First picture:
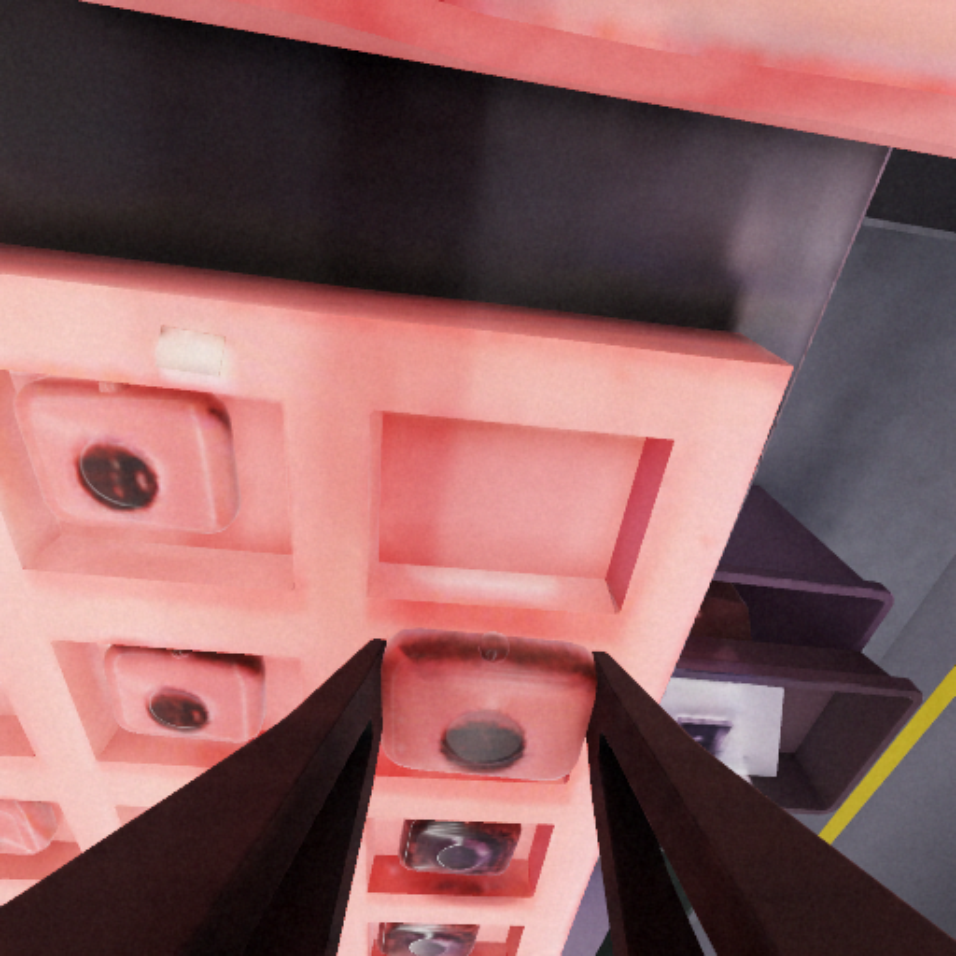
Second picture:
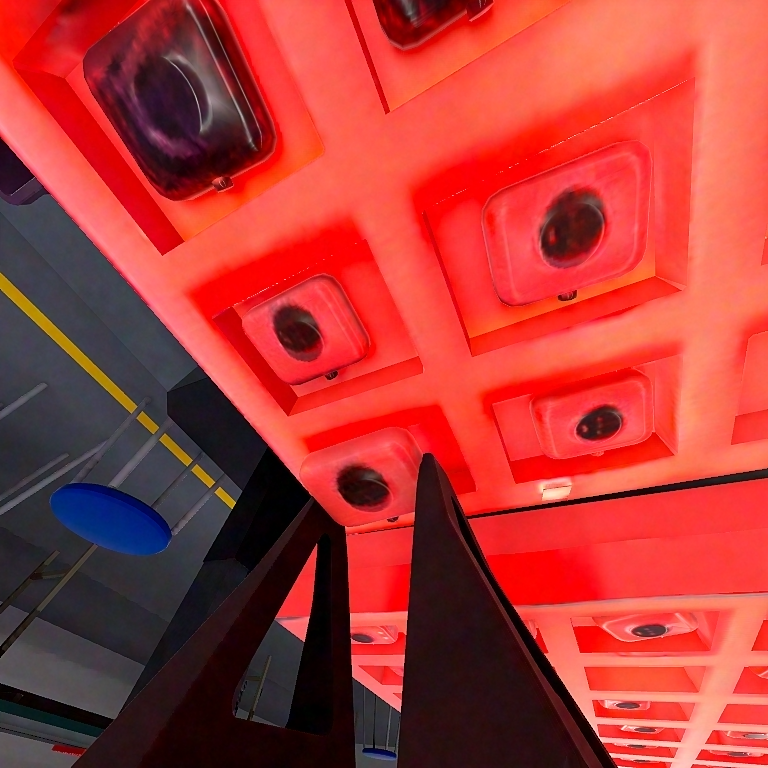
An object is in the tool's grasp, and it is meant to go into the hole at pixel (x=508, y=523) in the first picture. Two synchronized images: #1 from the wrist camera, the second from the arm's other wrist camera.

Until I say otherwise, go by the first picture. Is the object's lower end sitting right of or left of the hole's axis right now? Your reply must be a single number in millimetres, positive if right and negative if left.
-7.7

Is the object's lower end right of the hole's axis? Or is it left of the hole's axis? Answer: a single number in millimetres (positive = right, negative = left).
-7.7

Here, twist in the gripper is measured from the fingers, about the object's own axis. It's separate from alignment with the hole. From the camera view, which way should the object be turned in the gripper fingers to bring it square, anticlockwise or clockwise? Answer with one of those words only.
anticlockwise

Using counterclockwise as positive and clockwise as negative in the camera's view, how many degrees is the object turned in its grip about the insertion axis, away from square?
-3°

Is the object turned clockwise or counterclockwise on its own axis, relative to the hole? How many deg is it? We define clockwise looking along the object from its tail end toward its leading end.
1° counterclockwise

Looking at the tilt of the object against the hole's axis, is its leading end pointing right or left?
right

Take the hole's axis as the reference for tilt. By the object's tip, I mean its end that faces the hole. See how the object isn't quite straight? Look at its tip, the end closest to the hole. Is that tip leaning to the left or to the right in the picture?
Right

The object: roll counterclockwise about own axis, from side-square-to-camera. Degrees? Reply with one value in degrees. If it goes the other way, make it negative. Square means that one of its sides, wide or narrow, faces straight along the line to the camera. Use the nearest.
-4

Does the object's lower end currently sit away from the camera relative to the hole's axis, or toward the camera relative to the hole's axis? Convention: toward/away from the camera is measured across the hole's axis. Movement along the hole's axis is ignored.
away

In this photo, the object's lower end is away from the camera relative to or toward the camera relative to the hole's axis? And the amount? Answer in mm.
25.5 mm away

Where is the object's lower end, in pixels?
(485,690)

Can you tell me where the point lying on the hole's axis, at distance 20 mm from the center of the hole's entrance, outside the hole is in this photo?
(516,583)

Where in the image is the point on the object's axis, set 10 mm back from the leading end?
(484,734)

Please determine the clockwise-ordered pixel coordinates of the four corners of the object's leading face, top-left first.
(386,620), (601,640), (570,751), (385,734)

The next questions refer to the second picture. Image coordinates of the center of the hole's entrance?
(397,471)

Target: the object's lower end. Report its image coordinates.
(371,471)

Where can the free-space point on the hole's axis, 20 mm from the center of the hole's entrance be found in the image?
(394,510)

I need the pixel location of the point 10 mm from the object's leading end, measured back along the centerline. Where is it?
(368,495)

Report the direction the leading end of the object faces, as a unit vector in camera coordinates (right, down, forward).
[0.06, -0.53, 0.85]

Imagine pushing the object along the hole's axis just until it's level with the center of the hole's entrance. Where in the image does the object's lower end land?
(378,428)

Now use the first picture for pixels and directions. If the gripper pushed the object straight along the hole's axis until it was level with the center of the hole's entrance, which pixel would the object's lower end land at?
(482,613)
